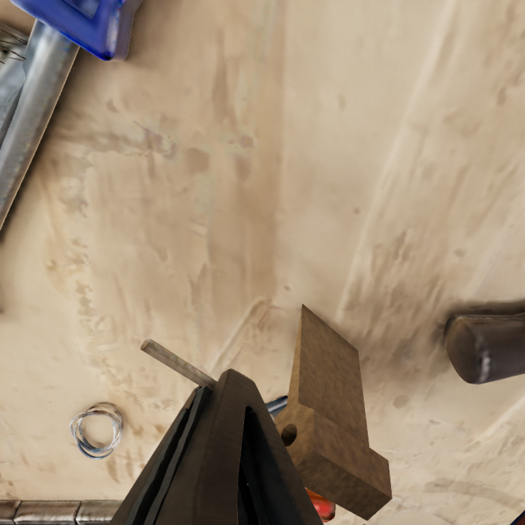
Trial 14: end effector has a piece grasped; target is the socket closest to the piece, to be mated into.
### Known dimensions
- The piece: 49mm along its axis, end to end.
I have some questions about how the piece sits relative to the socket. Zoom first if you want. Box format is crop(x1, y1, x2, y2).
crop(250, 390, 360, 500)
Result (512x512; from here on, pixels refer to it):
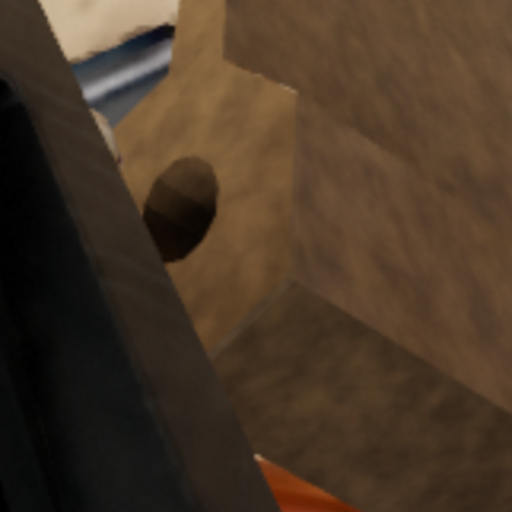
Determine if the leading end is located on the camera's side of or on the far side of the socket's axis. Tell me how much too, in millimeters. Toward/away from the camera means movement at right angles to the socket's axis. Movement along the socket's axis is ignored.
9.2 mm to the camera's side
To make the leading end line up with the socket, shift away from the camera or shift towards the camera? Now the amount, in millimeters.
9.2 mm away
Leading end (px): [116, 165]
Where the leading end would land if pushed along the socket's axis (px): [260, 254]
